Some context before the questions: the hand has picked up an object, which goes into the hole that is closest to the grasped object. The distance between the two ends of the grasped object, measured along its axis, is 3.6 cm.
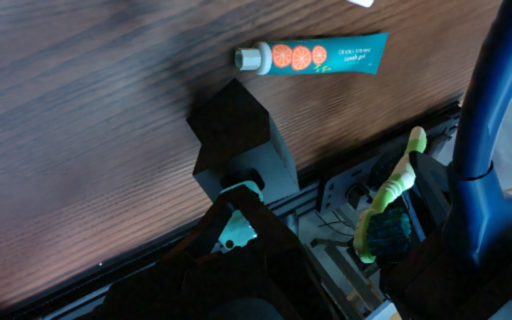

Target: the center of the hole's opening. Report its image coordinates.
(242, 184)

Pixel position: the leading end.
(241, 192)

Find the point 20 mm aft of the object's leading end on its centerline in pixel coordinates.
(240, 215)

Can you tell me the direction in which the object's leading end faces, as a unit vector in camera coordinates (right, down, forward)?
[0.00, -0.52, 0.86]

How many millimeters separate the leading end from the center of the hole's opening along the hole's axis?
1.9 mm

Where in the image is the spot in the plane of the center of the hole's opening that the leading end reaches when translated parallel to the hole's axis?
(242, 191)

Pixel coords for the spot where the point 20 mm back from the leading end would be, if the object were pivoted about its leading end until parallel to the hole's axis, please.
(240, 215)

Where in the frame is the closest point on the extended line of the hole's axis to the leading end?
(242, 186)

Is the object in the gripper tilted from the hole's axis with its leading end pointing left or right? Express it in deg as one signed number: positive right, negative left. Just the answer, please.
-1

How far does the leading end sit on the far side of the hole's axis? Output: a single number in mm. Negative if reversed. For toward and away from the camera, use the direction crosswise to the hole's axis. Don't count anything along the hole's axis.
+4.7

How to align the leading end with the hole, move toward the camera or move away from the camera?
Toward
